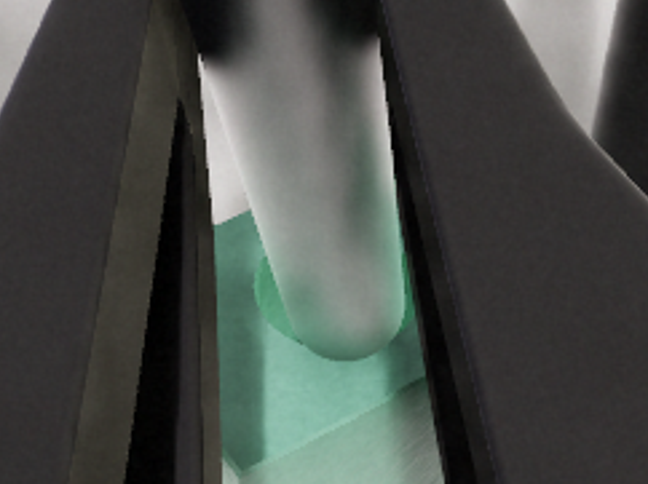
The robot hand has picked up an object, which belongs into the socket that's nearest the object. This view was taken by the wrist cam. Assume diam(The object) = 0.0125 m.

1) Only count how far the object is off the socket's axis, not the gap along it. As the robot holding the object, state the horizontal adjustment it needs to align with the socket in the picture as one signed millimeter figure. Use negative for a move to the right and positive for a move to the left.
+1.1 mm
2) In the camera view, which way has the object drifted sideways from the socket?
To the right
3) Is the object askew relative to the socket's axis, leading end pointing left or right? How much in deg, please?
4° right
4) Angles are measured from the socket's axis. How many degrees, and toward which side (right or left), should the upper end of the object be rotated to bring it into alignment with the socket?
4° to the right
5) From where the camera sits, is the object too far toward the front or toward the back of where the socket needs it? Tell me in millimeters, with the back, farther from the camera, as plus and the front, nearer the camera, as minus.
-5.6 mm
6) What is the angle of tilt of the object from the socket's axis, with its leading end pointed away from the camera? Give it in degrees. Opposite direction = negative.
+27
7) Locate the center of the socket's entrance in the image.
(337, 286)
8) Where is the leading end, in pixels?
(346, 305)
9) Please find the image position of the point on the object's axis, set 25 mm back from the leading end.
(332, 240)
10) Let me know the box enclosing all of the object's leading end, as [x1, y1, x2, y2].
[288, 248, 404, 362]
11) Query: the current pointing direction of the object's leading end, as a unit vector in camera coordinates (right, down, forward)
[0.04, 0.35, 0.94]
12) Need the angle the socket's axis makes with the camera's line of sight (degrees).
41
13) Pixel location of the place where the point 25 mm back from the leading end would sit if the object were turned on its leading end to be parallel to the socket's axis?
(361, 137)
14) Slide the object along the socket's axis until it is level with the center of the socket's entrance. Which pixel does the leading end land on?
(344, 326)
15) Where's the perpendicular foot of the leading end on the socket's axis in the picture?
(339, 265)
